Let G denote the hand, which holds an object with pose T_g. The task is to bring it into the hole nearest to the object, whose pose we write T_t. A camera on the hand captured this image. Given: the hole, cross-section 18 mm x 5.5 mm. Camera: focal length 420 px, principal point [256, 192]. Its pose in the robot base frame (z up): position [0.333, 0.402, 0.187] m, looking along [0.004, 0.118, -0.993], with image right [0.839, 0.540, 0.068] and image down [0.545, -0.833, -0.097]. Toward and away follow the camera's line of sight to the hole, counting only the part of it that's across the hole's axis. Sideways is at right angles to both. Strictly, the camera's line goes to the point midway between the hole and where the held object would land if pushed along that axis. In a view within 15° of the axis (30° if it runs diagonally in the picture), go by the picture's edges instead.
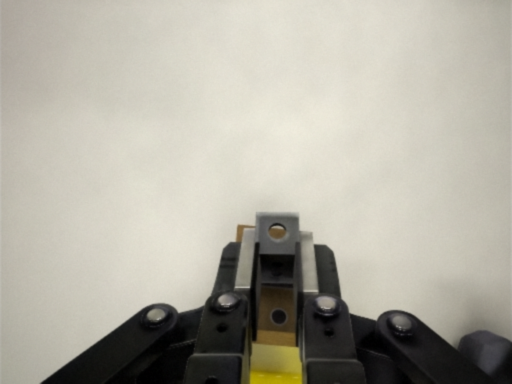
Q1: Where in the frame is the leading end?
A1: [276, 279]

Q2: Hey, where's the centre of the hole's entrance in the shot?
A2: [280, 280]

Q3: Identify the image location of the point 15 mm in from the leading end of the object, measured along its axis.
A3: [277, 264]

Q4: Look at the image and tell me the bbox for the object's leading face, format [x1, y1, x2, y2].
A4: [257, 275, 296, 283]

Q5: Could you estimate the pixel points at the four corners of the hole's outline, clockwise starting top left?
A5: [258, 271], [302, 276], [302, 289], [257, 284]

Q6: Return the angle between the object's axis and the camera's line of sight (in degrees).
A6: 22

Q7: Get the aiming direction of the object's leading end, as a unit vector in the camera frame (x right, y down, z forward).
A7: [0.04, 0.55, 0.83]

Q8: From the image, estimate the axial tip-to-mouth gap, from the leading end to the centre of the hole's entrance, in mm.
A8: 2.5

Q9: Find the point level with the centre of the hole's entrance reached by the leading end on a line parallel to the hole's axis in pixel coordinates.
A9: [276, 281]

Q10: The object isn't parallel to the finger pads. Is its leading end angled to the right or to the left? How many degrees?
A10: 0°

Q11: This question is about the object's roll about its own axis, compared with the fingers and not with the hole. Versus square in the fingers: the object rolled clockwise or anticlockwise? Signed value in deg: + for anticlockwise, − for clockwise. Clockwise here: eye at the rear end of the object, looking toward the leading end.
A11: 0

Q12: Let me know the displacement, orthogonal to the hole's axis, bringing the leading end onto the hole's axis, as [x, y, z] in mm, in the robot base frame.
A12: [1.1, 1.3, -0.4]

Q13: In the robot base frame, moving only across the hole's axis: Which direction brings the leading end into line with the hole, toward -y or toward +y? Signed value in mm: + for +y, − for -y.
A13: 1.3

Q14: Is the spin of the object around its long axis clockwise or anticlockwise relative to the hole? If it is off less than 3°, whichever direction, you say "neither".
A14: neither

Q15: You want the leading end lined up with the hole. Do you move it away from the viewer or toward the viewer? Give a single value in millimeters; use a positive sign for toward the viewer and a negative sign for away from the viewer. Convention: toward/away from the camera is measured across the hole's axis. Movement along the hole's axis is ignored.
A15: -1.3

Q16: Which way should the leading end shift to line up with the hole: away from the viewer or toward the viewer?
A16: away

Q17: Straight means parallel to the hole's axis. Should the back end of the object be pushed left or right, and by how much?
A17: Right, 8°

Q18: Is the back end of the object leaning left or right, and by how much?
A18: Left, 8°

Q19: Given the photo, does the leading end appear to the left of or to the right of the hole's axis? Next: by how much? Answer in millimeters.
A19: 1.2 mm left

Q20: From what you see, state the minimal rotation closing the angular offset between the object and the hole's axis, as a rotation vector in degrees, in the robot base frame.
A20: [-3, 7, -4]
